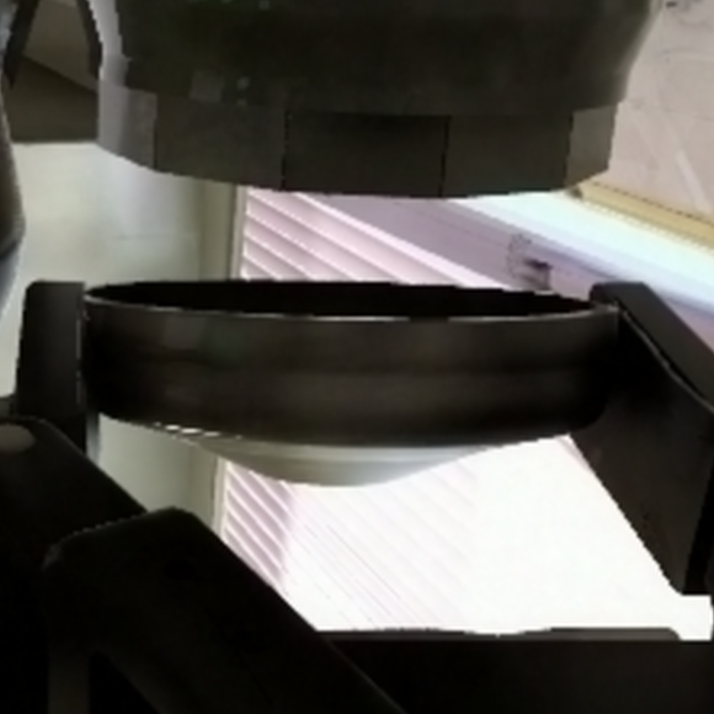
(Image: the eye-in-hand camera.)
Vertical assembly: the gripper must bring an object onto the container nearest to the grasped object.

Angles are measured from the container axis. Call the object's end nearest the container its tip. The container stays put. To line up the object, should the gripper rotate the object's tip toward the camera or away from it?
Rotate the tip 12° toward the camera.

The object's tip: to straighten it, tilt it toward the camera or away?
Toward, by 12°.

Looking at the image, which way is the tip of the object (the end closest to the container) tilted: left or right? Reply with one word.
left

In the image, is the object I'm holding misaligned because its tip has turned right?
No

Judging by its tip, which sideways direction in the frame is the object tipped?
Left
